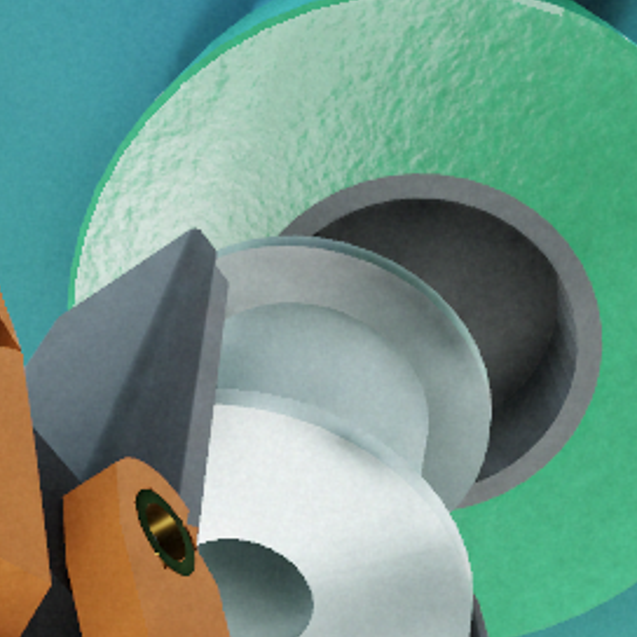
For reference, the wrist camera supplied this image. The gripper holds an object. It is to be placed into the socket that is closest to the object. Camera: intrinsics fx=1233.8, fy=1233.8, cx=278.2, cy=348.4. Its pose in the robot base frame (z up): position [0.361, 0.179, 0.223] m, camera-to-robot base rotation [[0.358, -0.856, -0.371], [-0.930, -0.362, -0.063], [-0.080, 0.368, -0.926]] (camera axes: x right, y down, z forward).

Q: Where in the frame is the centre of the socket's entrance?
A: [415, 352]
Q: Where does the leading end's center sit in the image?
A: [306, 401]
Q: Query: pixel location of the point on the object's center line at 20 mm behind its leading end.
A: [277, 488]
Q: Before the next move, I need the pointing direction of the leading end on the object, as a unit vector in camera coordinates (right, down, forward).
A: [0.20, -0.50, 0.84]
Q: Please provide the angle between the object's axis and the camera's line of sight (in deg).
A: 34
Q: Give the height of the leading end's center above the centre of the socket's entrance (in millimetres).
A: 32.2
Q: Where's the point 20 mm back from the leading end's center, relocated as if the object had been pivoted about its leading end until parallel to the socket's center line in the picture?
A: [296, 468]
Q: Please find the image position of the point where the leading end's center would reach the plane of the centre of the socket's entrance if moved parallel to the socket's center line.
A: [318, 319]
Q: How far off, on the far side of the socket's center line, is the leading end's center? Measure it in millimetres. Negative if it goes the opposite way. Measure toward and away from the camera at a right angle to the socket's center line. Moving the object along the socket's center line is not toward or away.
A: -5.0
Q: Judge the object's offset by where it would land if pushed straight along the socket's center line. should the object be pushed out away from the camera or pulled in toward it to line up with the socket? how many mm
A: pushed out away from the camera, 5.0 mm
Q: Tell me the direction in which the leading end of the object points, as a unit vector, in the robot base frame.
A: [0.19, -0.06, -0.98]
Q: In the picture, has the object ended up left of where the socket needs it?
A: Yes
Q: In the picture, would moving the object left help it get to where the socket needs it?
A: No
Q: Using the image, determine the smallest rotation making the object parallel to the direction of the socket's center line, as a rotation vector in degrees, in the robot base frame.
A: [3, 11, 0]
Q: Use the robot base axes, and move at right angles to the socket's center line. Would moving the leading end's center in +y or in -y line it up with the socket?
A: -y
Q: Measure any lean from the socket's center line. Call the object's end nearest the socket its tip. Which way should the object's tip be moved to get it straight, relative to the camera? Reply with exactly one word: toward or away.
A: away
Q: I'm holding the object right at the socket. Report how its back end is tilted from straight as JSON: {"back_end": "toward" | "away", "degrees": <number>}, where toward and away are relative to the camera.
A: {"back_end": "away", "degrees": 9}
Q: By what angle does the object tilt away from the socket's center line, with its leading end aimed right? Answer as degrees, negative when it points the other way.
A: 7
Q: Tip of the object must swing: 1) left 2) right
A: 1
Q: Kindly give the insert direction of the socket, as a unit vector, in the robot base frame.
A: [0.00, 0.00, -1.00]
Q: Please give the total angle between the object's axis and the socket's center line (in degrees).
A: 11
